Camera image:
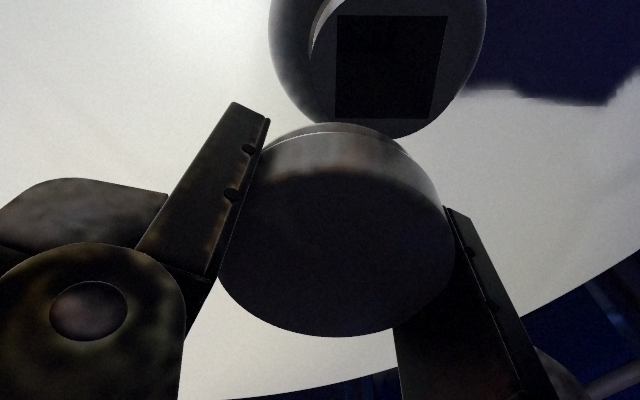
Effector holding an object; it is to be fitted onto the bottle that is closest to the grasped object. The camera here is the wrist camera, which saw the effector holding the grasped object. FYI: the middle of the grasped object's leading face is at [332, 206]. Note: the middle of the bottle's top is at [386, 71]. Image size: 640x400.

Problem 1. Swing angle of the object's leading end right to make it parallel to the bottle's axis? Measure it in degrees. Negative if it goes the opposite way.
-1.2
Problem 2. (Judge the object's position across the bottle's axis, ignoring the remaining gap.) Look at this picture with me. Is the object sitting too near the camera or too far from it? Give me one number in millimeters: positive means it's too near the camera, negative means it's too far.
-18.0 mm
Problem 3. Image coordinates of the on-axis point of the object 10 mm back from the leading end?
[332, 241]
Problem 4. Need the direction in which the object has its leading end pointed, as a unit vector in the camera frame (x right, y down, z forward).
[0.04, -0.60, 0.80]
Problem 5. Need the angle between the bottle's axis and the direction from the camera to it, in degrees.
19.6
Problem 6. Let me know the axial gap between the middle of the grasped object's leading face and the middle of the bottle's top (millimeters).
19.1
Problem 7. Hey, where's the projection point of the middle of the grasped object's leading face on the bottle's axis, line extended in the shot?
[401, 109]
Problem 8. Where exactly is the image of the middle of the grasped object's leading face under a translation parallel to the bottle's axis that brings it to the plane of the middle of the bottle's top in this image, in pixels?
[332, 157]
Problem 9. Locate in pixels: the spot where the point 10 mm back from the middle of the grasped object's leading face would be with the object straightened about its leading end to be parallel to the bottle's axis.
[333, 241]
